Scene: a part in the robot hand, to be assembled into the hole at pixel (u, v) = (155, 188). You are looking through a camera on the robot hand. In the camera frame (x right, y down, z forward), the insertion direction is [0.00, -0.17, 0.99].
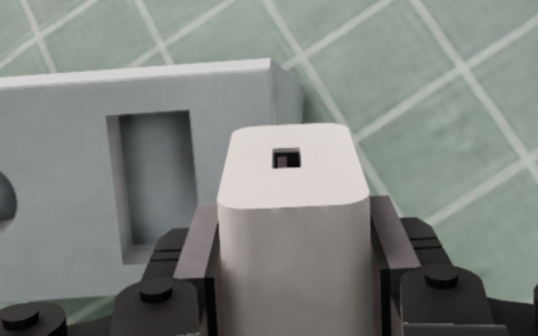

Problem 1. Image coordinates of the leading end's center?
[294, 226]
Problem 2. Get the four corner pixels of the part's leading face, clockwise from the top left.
[241, 126], [338, 122], [345, 321], [252, 325]
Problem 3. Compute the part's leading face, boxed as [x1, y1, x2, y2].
[241, 122, 345, 325]
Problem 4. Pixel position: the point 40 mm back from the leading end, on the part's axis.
[298, 315]
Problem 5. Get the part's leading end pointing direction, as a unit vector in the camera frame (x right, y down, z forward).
[-0.01, -0.18, 0.98]
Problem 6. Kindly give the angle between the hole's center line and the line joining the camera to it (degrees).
22°
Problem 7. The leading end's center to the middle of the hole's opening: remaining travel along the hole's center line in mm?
62 mm
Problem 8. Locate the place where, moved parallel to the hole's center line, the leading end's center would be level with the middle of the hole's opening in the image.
[292, 151]
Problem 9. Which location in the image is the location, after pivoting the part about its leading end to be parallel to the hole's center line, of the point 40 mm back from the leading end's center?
[296, 312]
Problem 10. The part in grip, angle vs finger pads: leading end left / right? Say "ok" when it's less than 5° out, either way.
ok
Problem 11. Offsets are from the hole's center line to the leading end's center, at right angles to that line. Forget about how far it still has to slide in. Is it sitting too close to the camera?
Yes
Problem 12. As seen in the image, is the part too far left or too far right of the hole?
Too far right
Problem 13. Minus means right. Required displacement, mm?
39 mm
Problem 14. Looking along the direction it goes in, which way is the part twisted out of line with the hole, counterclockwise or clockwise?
It's twisted 2° clockwise out of line.
